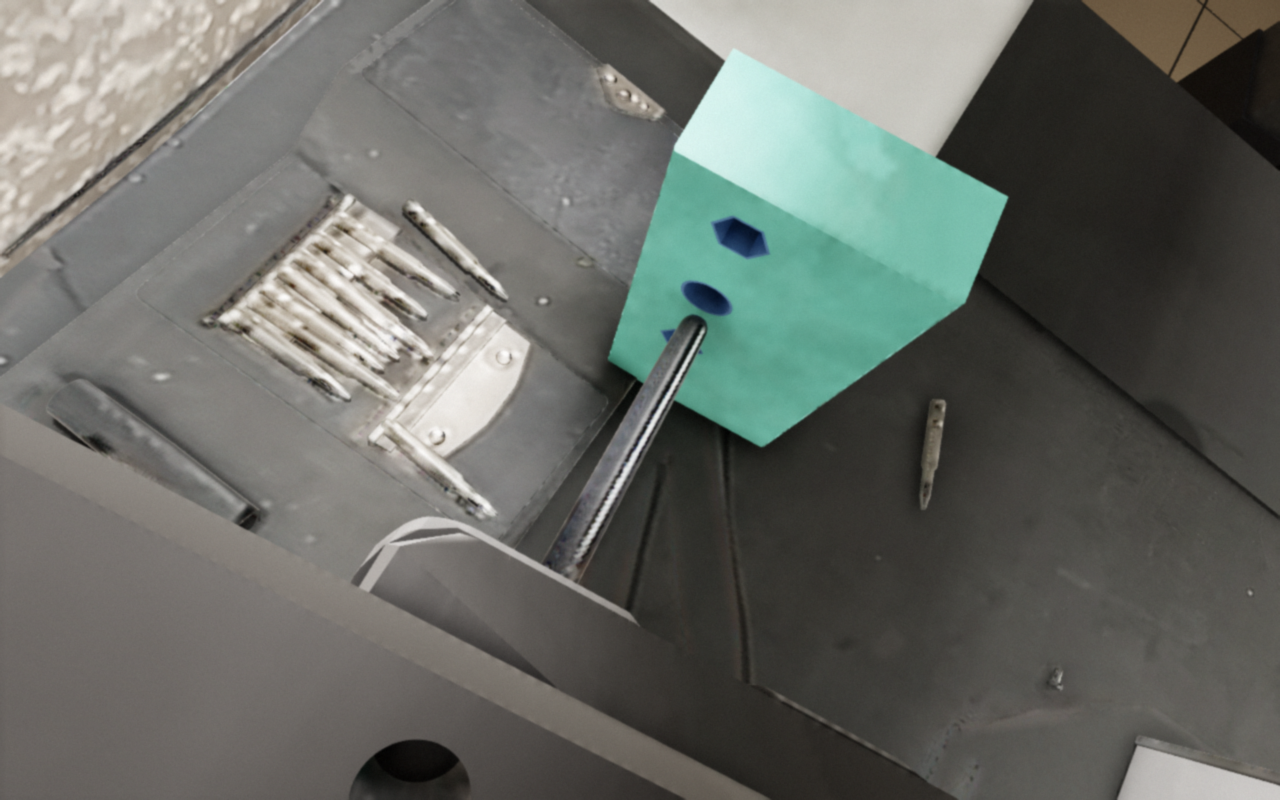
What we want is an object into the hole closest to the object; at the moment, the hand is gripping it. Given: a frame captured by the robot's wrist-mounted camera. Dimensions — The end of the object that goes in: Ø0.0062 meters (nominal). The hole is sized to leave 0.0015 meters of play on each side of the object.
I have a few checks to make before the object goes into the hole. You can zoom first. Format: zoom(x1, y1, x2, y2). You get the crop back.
zoom(530, 260, 760, 490)
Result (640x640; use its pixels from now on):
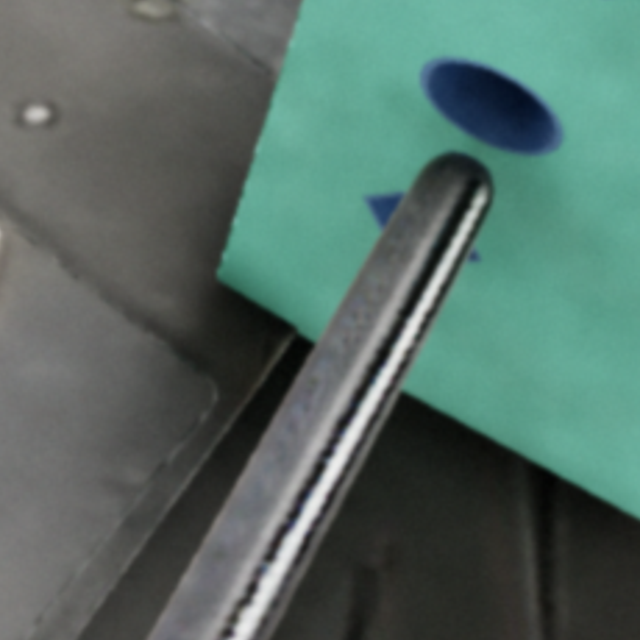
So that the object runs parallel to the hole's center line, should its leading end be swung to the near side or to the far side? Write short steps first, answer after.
If it were straight, the object would be seen about 65° from end-on
It's seen about 68° from end-on
Its tail end leans 68 - 65 = 3° to the far side, so its leading end points to the near side
Final answer: far side
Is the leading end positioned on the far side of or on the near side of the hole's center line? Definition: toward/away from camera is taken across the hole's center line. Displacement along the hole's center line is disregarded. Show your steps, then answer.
Leading end at [472, 158], hole at [490, 107]
Gap along the axis ≈ 1.8 mm
Pushed straight in, it lands at [484, 136]
Its miss has a component of 28.4 px to the far side
Scale that way ≈ 6.86 px/mm
Offset = 28.4 / 6.86 = 4.1 mm
Final answer: far side
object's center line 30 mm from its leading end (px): [257, 550]
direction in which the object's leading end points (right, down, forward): [0.47, -0.85, 0.25]
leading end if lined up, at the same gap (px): [478, 130]
